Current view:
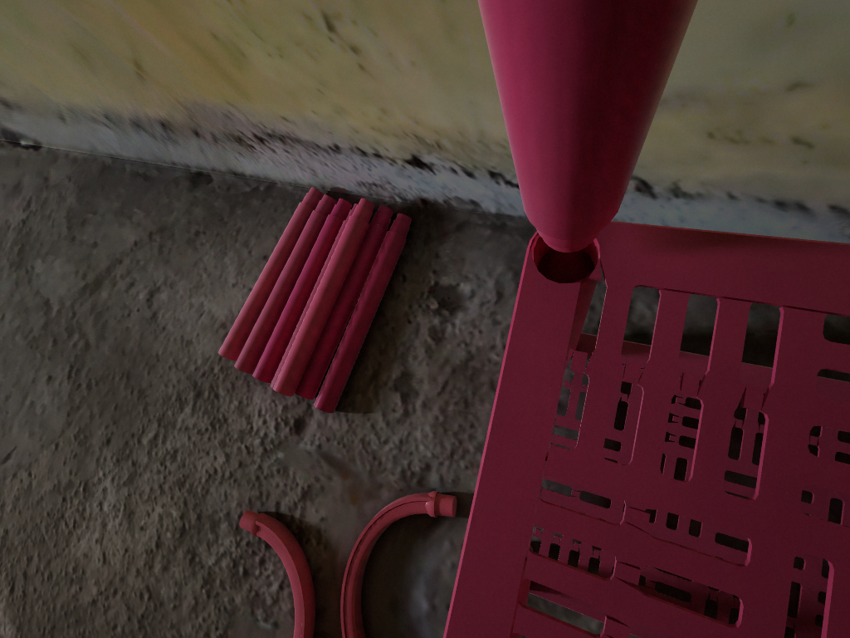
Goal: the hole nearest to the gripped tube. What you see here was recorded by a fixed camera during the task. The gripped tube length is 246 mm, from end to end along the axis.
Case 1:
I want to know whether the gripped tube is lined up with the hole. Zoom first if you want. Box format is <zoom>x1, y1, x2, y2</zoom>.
<zoom>430, 70, 670, 310</zoom>
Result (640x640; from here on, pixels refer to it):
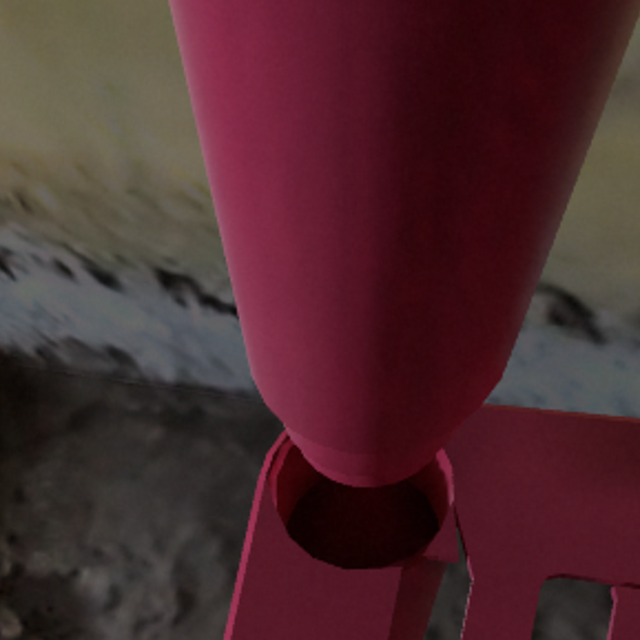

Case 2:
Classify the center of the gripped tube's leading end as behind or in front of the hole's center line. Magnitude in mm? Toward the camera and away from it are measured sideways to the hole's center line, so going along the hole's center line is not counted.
Behind, 5.6 mm

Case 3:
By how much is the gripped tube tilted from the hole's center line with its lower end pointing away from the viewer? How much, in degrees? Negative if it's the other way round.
3.8

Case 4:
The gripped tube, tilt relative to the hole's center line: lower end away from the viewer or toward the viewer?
Away

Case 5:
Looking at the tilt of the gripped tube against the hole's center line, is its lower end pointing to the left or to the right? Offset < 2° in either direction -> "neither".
neither

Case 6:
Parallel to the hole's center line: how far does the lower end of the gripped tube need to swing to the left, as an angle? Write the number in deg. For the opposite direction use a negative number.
-0.3
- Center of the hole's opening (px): [362, 488]
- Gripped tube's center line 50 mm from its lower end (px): [386, 195]
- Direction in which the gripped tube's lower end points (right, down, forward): [0.31, 0.11, 0.94]
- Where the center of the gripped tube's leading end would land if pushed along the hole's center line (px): [369, 446]
